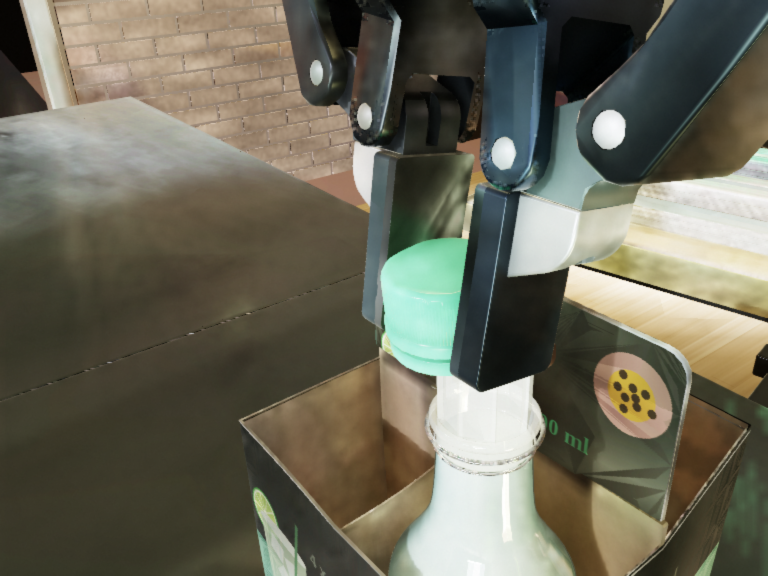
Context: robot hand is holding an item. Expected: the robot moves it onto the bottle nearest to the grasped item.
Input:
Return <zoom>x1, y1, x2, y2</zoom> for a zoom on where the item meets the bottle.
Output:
<zoom>340, 180, 640, 480</zoom>
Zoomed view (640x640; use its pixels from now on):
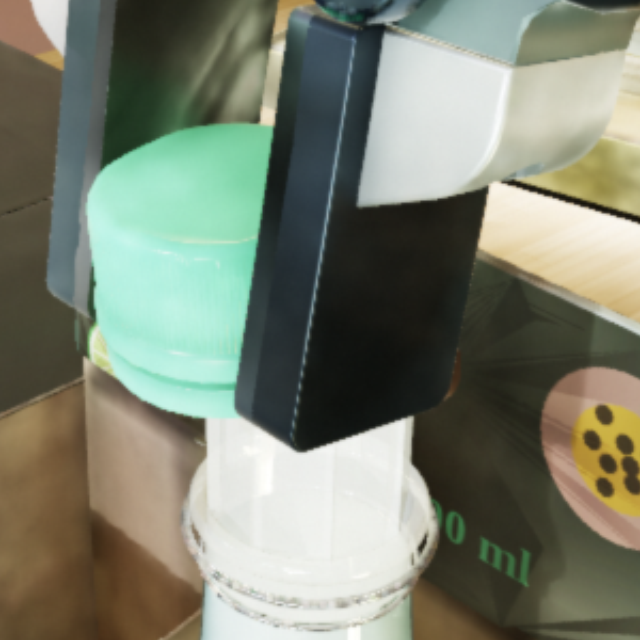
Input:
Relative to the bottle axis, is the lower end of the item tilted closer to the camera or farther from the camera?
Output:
farther
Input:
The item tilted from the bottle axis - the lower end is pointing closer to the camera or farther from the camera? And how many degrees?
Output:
farther, 3 deg
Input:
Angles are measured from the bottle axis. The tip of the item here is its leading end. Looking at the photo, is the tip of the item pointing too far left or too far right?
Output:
It's pointing too far right.
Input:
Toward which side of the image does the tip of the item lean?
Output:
Right
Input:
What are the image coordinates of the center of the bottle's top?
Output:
(310, 385)
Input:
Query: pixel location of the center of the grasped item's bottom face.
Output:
(234, 340)
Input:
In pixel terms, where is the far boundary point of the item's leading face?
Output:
(237, 272)
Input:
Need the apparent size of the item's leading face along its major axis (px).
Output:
254 px
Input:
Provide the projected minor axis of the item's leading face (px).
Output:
147 px
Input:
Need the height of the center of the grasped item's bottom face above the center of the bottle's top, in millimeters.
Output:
5.3 mm
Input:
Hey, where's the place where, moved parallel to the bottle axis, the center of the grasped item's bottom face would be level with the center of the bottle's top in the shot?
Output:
(234, 385)
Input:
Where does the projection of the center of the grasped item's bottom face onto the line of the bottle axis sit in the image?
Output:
(311, 340)
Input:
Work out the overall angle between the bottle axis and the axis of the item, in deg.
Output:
5 deg
